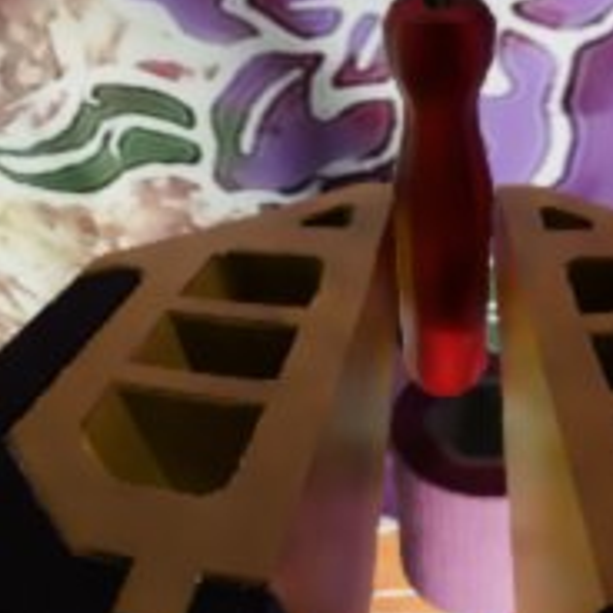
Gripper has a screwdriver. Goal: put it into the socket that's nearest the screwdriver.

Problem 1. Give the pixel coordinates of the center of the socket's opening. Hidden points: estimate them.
(492, 419)

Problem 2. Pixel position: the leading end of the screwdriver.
(446, 377)

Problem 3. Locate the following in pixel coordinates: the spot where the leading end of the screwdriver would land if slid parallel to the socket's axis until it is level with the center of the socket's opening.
(446, 404)

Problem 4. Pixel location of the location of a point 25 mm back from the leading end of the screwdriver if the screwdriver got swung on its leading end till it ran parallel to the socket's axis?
(445, 240)

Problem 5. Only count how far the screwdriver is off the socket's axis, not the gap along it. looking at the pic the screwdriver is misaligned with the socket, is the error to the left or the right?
to the left

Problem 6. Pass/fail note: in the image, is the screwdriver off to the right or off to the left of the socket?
Off to the left

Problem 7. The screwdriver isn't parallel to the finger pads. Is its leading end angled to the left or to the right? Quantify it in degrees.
1 degree right

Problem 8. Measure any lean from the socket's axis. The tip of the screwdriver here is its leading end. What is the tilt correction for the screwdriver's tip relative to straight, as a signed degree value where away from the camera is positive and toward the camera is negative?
-5°

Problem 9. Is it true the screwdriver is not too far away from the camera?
No

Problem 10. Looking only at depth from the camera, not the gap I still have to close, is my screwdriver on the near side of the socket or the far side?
It's on the far side.
